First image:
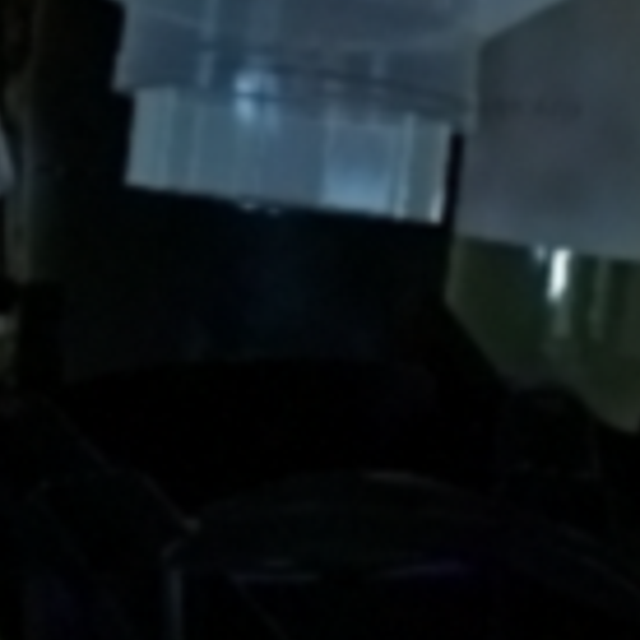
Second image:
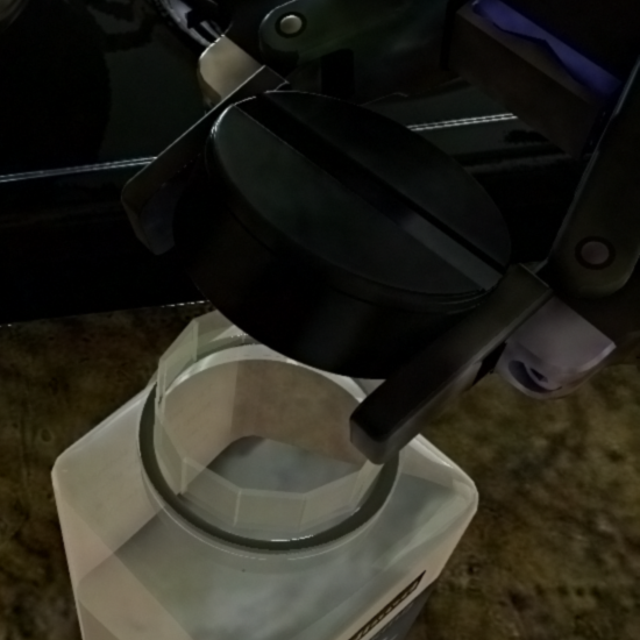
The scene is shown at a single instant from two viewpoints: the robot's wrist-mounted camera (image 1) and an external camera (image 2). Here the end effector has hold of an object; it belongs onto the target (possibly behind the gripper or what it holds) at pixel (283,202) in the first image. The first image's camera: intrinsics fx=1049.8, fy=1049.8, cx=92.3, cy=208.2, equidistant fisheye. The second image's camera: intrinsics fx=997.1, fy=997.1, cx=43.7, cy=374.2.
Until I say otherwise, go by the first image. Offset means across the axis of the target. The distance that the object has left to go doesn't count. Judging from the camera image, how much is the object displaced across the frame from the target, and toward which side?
2 mm toward the left
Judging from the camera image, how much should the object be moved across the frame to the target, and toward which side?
2 mm toward the right
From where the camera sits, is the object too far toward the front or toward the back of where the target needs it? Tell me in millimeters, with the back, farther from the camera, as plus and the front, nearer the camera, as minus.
-10 mm
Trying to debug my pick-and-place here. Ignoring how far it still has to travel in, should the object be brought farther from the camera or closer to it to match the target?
Farther
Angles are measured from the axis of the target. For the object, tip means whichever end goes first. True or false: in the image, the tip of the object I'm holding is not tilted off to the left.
False
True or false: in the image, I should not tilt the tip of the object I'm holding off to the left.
True
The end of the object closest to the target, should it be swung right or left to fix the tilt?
It should be swung right.
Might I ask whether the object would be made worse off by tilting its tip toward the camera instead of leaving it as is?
No
